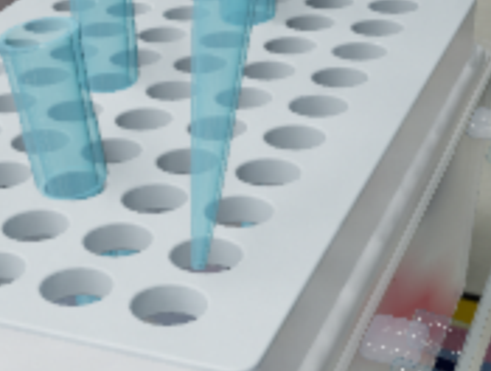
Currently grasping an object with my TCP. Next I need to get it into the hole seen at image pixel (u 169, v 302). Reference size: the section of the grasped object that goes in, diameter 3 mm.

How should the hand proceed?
Tilt the object's rear end 6 degrees to the left, pivoting on its lower end. Shift the object 3 mm to the left and 4 mm nearer to the camera. Then push it straight in.

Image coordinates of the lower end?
(198, 266)

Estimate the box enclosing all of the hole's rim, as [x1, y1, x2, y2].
[130, 282, 207, 324]

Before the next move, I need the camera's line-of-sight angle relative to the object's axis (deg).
58

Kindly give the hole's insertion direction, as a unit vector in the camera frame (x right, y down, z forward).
[0.09, 0.84, 0.54]

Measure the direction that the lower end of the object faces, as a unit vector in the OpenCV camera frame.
[-0.01, 0.83, 0.56]

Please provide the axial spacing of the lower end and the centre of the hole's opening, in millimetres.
2

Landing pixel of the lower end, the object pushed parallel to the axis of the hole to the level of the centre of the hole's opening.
(199, 278)

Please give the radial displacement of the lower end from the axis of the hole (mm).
5
